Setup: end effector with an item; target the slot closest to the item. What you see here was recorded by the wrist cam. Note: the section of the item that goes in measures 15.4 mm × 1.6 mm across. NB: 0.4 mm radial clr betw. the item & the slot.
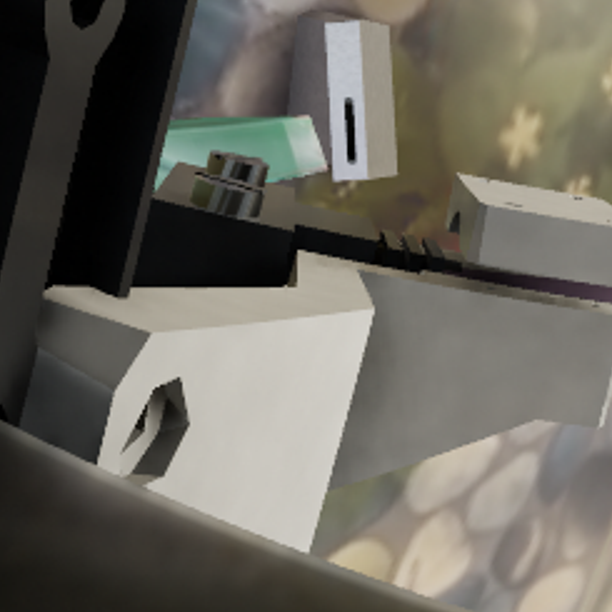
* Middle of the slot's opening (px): (350, 130)
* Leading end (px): (316, 143)
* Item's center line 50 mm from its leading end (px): (225, 151)
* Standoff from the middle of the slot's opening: 30 mm

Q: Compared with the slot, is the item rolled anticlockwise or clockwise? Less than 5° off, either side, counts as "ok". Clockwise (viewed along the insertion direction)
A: Anticlockwise

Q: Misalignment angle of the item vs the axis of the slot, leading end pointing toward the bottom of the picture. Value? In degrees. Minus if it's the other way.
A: -1

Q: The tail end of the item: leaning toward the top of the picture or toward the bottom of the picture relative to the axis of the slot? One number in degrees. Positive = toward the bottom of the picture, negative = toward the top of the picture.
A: 1

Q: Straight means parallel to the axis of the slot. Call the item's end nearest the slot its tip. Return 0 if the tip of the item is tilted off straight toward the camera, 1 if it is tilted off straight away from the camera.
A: 0

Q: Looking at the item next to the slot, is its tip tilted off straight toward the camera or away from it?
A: Its tip is tilted off toward the camera.

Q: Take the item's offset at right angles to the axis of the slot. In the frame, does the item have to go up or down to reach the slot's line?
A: It has to go up in the frame.

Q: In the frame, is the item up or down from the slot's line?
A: It's down from the line in the frame.
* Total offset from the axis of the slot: 3 mm
